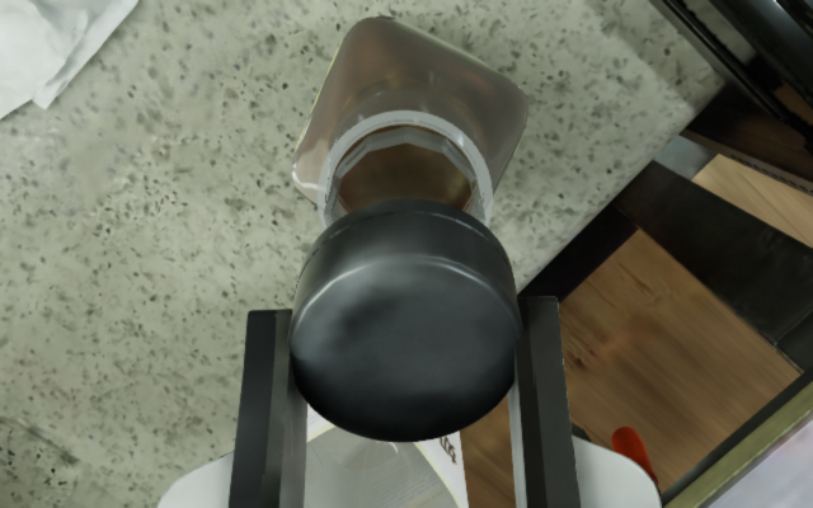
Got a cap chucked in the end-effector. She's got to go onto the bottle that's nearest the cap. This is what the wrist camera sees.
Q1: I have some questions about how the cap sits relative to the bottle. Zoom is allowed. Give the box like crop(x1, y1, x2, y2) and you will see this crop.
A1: crop(250, 38, 720, 508)
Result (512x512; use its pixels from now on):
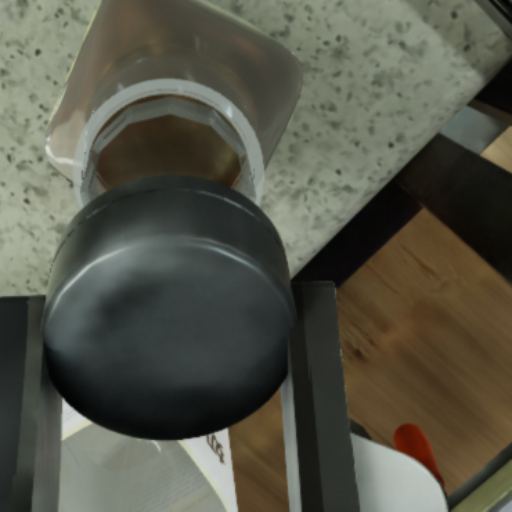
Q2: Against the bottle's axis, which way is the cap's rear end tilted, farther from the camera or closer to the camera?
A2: farther
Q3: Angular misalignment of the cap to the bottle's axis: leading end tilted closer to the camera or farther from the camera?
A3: closer
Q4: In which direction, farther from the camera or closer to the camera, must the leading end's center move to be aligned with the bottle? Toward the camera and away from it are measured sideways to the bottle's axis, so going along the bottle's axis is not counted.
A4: closer
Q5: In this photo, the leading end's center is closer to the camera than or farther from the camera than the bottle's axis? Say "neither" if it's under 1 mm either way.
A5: farther
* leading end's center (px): [168, 278]
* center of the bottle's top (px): [168, 195]
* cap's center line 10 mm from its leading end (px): [168, 315]
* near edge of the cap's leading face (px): [173, 171]
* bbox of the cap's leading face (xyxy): [51, 173, 287, 369]
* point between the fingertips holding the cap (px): [169, 307]
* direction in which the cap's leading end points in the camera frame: [0.01, -0.52, 0.85]
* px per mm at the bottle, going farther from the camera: 5.2
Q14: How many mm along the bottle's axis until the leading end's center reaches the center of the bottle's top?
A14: Hard to tell when looking along the axis: about 12 to 30 mm. A side view would help.
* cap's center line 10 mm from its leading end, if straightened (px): [168, 300]
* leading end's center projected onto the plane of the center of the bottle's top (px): [170, 233]
